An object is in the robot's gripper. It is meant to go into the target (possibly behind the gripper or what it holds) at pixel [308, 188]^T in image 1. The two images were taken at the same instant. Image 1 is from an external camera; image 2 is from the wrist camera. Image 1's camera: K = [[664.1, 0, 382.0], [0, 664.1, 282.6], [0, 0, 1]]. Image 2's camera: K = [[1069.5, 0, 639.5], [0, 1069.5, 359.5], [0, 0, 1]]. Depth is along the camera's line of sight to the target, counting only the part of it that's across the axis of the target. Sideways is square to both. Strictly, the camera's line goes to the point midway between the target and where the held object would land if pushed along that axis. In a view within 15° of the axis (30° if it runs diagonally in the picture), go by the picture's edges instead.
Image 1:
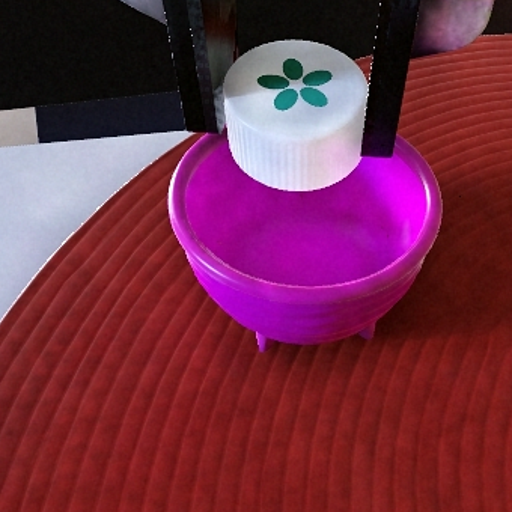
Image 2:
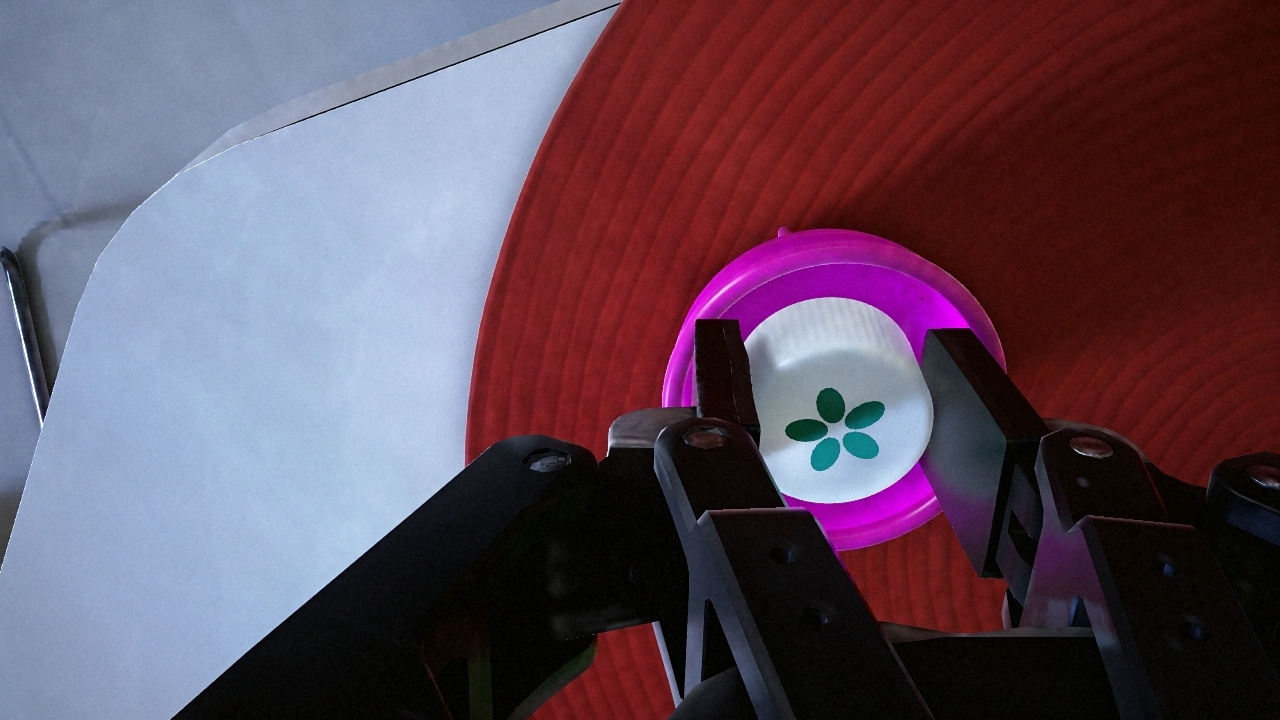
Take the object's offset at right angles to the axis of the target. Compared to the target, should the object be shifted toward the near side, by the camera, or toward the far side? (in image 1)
Toward the near side, 9.6 mm.
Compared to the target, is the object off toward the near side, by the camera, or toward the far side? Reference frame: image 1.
Toward the far side, 9.6 mm.
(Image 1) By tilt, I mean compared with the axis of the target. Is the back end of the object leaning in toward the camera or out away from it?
toward
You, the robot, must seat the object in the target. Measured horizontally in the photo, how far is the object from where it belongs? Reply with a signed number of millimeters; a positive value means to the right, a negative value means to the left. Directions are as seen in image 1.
-2.3 mm
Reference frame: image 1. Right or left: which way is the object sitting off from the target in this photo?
left
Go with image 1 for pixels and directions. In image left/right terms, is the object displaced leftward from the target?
Yes
